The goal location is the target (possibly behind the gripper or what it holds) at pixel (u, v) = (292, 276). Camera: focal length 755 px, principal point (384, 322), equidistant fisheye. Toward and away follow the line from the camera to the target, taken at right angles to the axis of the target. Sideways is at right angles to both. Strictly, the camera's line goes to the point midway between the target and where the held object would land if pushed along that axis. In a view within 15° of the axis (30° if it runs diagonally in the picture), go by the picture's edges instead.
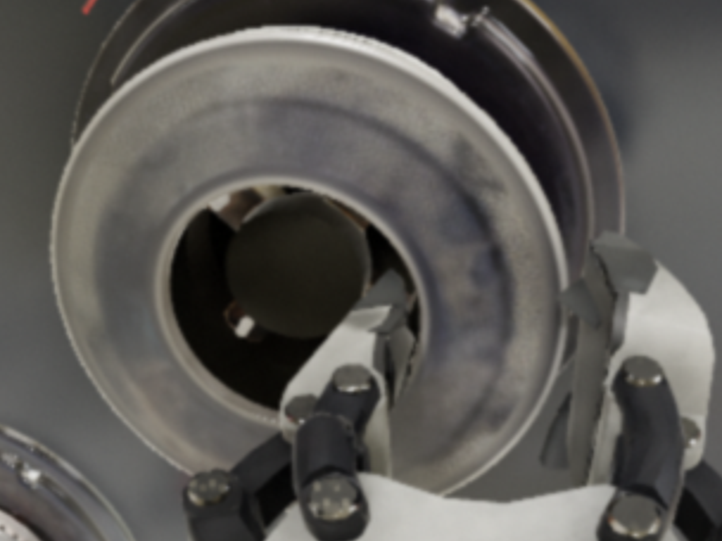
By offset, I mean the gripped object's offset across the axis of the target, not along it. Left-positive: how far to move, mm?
3.7 mm
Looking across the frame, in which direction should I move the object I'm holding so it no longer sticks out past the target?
To the left.
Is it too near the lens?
Yes
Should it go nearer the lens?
No
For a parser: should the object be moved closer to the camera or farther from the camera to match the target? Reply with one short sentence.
It should be moved farther from the camera.
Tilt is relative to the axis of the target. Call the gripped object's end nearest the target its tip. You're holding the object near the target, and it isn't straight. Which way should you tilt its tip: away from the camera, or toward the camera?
toward
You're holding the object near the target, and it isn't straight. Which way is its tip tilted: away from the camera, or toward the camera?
away
